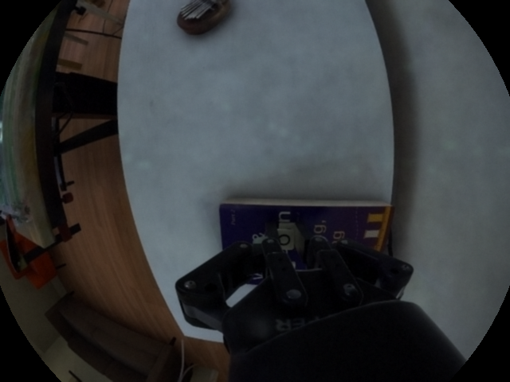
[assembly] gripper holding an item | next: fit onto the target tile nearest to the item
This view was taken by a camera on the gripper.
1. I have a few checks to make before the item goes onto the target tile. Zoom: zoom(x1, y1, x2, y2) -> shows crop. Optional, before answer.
zoom(240, 160, 340, 260)
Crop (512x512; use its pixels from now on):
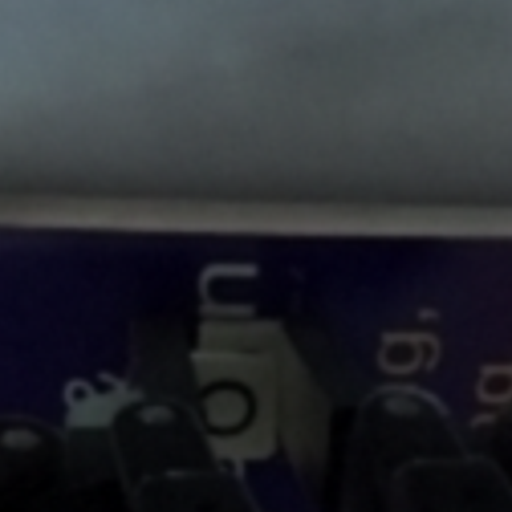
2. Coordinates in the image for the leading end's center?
(221, 403)
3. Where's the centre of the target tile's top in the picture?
(248, 374)
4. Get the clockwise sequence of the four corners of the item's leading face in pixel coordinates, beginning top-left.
(171, 352), (274, 351), (270, 452), (167, 454)
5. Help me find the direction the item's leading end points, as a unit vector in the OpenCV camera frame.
[-0.01, 0.03, 1.00]
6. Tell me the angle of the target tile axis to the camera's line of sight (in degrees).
28
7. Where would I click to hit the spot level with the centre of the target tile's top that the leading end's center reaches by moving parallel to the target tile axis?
(220, 380)
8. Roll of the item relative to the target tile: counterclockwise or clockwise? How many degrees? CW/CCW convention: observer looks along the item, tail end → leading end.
0°
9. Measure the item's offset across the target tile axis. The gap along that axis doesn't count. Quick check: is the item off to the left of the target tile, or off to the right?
It's off to the left.
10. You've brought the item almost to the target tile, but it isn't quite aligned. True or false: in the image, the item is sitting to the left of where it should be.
True
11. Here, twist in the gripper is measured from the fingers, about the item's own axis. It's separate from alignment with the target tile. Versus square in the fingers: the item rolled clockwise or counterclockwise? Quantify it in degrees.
0°
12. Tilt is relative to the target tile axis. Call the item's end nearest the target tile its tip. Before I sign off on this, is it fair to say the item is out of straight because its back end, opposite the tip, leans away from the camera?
No
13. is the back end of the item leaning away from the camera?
no
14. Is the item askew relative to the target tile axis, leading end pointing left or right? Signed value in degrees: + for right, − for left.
-9
